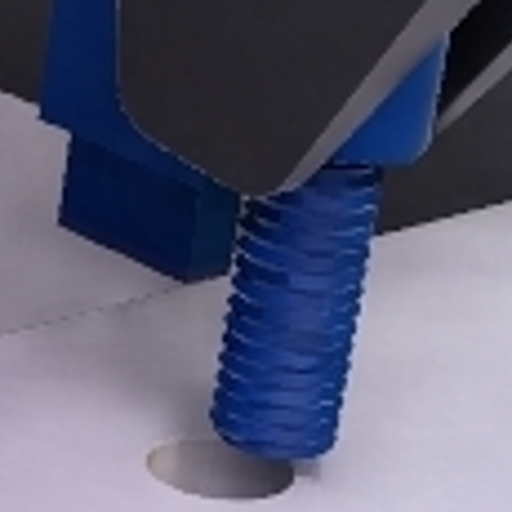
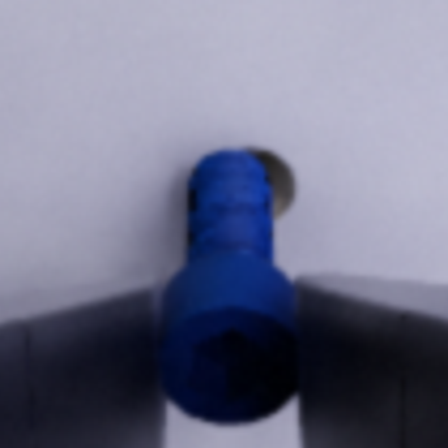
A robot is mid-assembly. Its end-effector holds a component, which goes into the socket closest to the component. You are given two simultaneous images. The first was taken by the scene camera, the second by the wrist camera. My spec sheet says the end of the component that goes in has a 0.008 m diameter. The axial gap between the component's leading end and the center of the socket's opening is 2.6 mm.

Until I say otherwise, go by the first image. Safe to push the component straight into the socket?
Not yet. Shift the component 0.28 cm left and 0.07 cm to the near side. Then slide it straight in.
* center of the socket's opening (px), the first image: (220, 466)
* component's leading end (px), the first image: (272, 431)
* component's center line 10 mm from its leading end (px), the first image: (297, 287)
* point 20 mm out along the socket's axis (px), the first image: (271, 172)
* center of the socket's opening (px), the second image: (249, 188)
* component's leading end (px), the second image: (229, 184)
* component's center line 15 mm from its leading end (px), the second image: (229, 273)
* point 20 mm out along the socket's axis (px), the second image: (250, 308)
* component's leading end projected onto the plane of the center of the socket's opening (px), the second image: (229, 170)
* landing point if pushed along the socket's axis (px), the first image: (266, 468)
